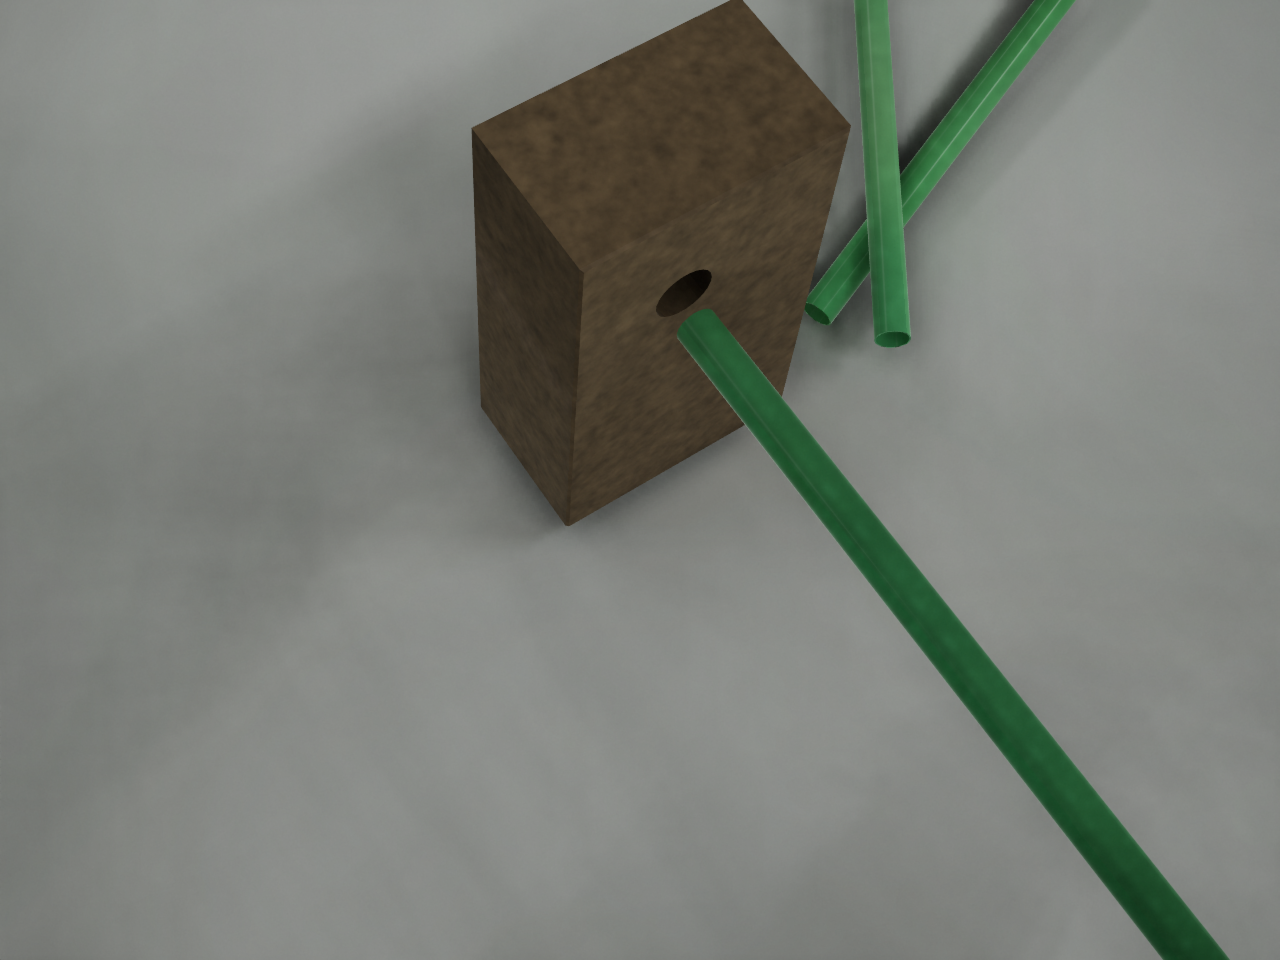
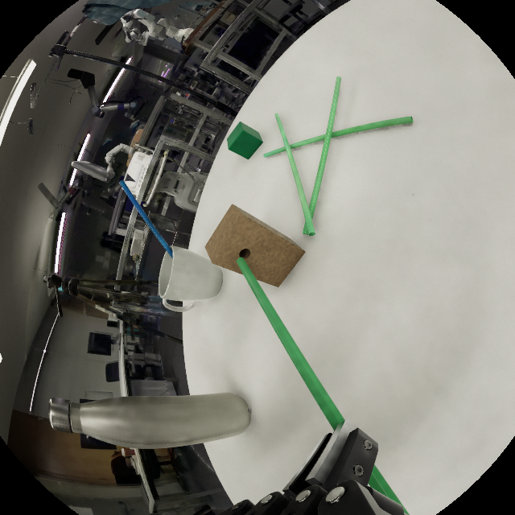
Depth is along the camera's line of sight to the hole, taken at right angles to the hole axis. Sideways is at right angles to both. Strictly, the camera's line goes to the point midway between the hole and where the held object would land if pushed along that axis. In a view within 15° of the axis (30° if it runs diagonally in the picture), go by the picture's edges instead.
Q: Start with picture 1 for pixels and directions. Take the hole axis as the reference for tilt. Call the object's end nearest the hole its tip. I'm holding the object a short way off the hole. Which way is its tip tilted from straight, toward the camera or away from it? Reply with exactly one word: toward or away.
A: away
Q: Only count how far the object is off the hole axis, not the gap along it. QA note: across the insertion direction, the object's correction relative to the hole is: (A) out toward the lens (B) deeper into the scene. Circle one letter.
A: B
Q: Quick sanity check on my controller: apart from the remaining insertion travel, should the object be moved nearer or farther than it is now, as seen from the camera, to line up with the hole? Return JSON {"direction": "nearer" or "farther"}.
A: {"direction": "farther"}
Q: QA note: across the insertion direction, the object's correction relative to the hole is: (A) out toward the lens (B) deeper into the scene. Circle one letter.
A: B
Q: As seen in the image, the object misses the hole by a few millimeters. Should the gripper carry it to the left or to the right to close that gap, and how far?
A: To the right, 1.7 mm
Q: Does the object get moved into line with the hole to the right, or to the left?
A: right
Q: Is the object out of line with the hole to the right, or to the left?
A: left
